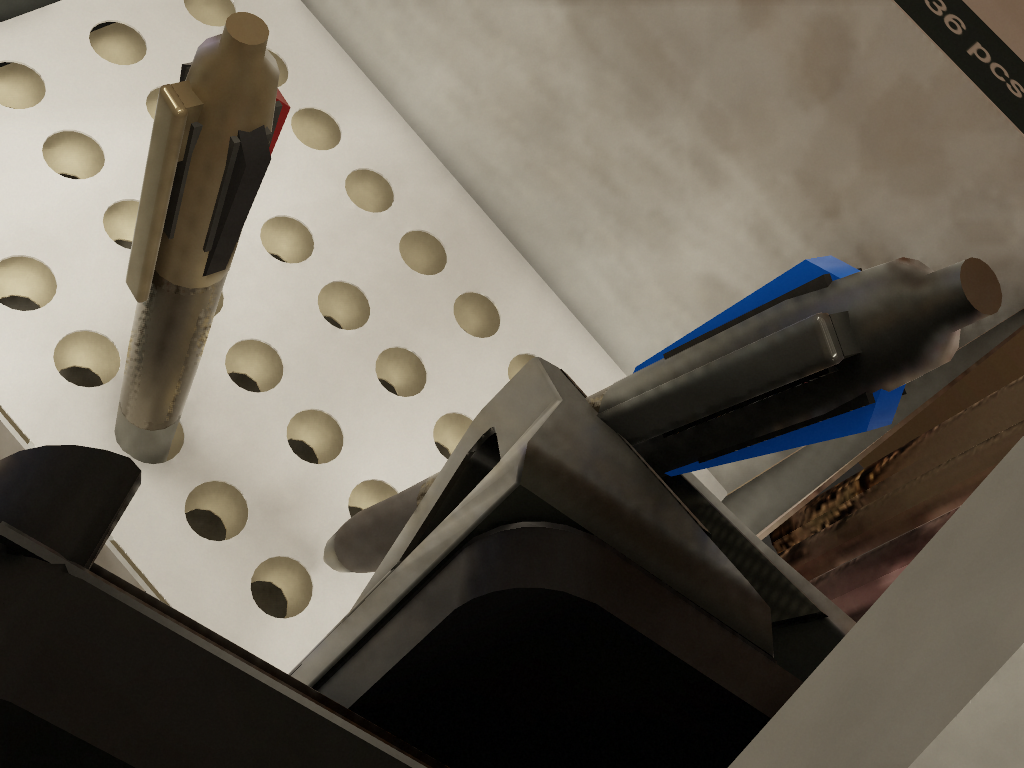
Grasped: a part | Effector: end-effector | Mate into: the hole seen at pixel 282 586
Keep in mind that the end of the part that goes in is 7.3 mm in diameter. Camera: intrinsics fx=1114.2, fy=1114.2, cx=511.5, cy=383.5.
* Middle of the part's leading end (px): (329, 558)
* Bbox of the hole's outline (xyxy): [250, 555, 313, 618]
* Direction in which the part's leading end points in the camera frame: [-0.49, 0.28, 0.83]
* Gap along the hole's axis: 8.8 mm
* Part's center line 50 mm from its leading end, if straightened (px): (433, 464)
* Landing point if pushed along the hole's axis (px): (315, 571)
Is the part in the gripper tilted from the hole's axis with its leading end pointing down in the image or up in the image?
Up
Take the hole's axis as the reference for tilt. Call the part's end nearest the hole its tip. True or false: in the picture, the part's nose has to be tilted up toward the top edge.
False
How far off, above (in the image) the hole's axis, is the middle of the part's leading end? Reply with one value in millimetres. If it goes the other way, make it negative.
3.8
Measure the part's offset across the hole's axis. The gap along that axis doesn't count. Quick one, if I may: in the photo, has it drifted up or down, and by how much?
Up, 3.8 mm
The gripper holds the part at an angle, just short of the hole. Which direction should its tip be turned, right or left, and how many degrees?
Right, 4 degrees
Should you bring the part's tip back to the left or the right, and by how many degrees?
The right, 4°
